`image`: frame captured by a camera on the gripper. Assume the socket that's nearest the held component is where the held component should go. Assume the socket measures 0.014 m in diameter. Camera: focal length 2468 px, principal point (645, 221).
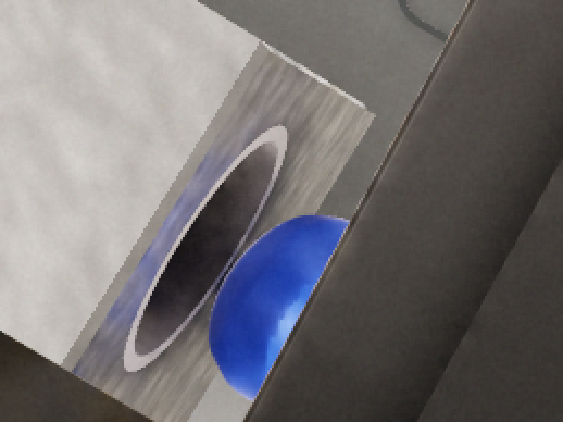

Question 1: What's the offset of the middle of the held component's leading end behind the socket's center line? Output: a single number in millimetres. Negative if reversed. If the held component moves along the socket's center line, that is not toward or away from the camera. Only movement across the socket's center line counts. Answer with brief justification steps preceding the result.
Leading end at (267, 285), socket at (207, 248)
Gap along the axis ≈ 2.7 mm
Pushed straight in, it lands at (229, 261)
Its miss has a component of 25.2 px away from the viewer
Scale that way ≈ 3.44 px/mm
Offset = 25.2 / 3.44 = 7.3 mm
Answer: 7.3
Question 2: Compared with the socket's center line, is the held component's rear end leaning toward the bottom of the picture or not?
yes
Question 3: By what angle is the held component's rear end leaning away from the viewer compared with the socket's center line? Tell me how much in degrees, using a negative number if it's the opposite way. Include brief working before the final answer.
If it were straight, the held component would be seen about 80° from end-on
It's seen about 60° from end-on
Its rear end leans 80 - 60 = 20° toward the viewer, so its leading end points away from the viewer
Answer: -20
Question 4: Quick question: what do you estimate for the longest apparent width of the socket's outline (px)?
254
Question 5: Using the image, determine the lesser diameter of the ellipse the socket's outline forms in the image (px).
51
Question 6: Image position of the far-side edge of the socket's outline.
(228, 261)
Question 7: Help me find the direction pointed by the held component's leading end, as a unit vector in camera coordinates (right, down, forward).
[-0.76, -0.51, 0.41]
